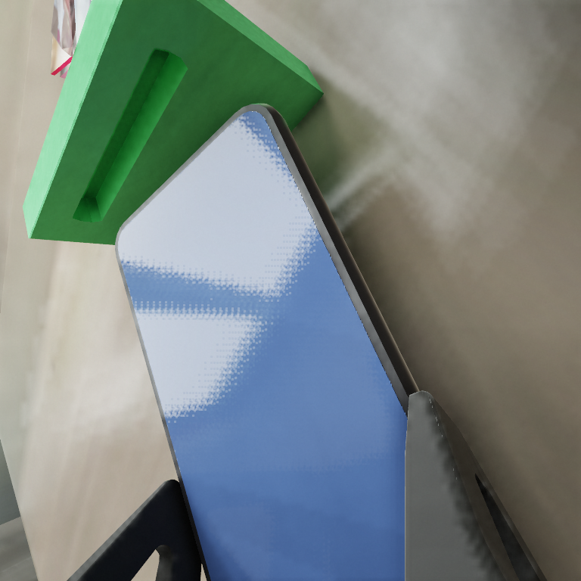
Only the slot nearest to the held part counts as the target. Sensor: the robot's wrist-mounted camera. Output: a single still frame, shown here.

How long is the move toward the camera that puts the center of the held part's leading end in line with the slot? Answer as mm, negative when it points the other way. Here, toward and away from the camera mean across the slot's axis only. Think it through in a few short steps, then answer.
Leading end at x=183, y=174, slot at x=121, y=153
Gap along the axis ≈ 20.1 mm
Pushed straight in, it lands at x=165, y=129
Its miss has a component of 14.8 px toward the camera
Scale that way ≈ 2.4 px/mm
Offset = 14.8 / 2.4 = 6.2 mm
So: -6.2
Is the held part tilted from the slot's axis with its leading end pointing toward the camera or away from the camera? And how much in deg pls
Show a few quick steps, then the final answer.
Leading end at x=183, y=174
50 mm back along its center line: x=234, y=315
If it were straight, that would be at x=235, y=312
The difference has a component of 2.4 px away from the camera
At about 1.12 px/mm, that's 2.4 / 1.12 = 2.1 mm
Its back end leans asin(2.1 / 50) = 2° that way, so its leading end points toward the camera
So: 2° toward
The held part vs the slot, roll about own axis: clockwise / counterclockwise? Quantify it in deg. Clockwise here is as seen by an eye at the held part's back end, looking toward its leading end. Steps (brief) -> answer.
Across its leading end, its midline runs from x=125, y=230 to x=258, y=102
Matched to the slot, that would run from x=140, y=232 to x=244, y=92
So it's rolled about 10° clockwise
So: 10° clockwise
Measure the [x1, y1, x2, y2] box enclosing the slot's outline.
[72, 50, 186, 222]
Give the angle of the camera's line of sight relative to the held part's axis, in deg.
51
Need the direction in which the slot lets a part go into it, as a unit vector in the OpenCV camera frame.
[-0.39, -0.87, 0.30]
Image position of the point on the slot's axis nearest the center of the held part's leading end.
x=136, y=199
